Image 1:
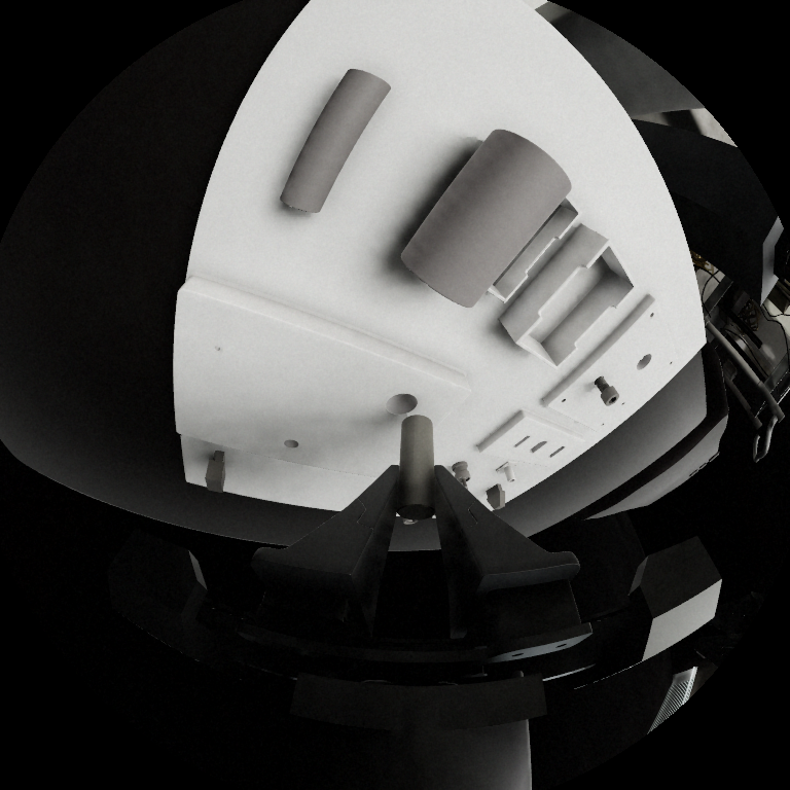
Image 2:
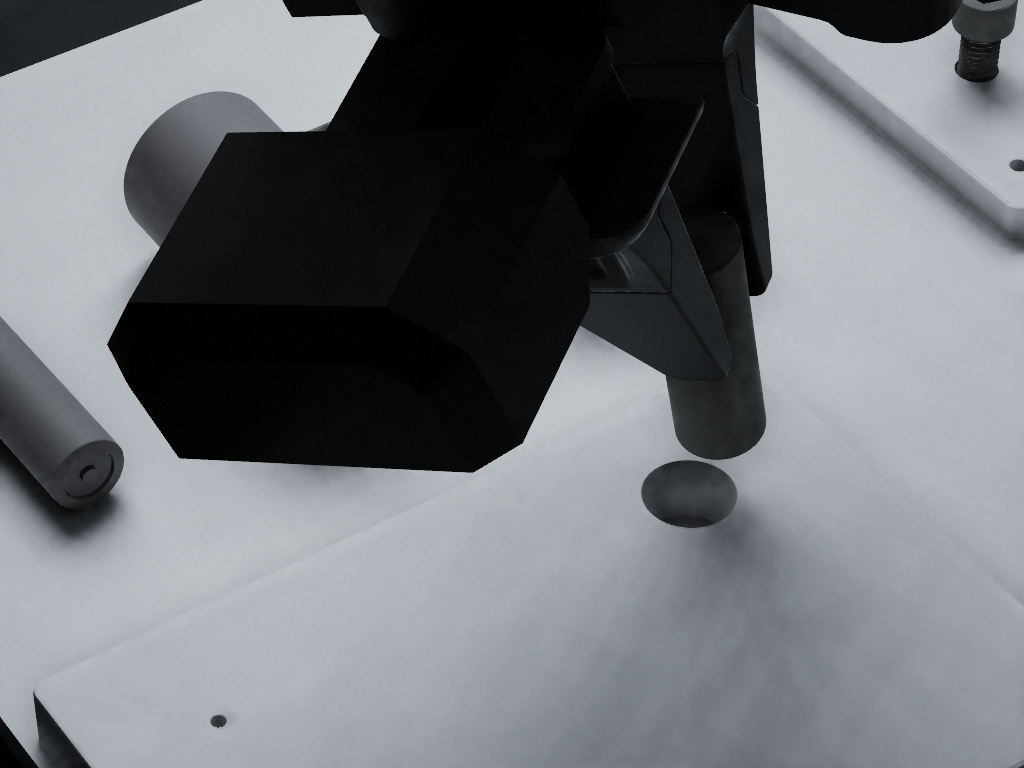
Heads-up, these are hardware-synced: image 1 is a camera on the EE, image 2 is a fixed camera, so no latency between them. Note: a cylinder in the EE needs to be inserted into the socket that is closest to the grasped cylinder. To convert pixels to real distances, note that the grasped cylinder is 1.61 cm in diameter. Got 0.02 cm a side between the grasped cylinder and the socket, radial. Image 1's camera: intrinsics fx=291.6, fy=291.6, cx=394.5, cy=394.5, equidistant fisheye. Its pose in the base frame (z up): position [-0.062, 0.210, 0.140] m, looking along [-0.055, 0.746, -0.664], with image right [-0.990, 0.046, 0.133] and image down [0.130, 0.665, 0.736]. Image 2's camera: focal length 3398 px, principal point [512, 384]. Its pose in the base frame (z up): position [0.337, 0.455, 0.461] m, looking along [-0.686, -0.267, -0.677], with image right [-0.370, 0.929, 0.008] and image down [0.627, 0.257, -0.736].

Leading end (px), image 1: [417, 424]
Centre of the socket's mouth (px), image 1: [401, 404]
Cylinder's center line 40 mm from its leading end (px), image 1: [416, 494]
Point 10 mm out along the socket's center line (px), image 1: [404, 419]
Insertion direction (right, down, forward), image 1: [-0.13, -0.74, 0.66]
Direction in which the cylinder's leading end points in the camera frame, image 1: [0.05, -0.68, 0.73]
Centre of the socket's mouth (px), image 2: [689, 493]
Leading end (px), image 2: [720, 425]
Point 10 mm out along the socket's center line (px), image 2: [691, 452]
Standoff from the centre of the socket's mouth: 12 mm
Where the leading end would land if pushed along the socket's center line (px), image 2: [717, 475]
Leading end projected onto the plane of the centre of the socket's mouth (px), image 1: [413, 406]
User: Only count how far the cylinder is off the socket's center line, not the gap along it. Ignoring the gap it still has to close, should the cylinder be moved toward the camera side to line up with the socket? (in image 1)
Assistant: Yes
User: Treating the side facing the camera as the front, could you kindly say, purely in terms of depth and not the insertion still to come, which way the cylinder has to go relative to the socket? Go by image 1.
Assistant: Toward the front
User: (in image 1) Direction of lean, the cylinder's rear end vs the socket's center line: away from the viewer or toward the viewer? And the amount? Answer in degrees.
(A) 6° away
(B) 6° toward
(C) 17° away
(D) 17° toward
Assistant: B
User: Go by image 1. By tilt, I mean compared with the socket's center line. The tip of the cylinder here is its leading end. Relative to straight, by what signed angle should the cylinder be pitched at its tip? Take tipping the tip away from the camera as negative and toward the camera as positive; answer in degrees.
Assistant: +6°
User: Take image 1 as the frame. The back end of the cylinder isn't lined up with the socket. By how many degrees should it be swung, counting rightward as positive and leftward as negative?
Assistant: +10°
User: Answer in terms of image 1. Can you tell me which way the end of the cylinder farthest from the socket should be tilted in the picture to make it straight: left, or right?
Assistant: Right
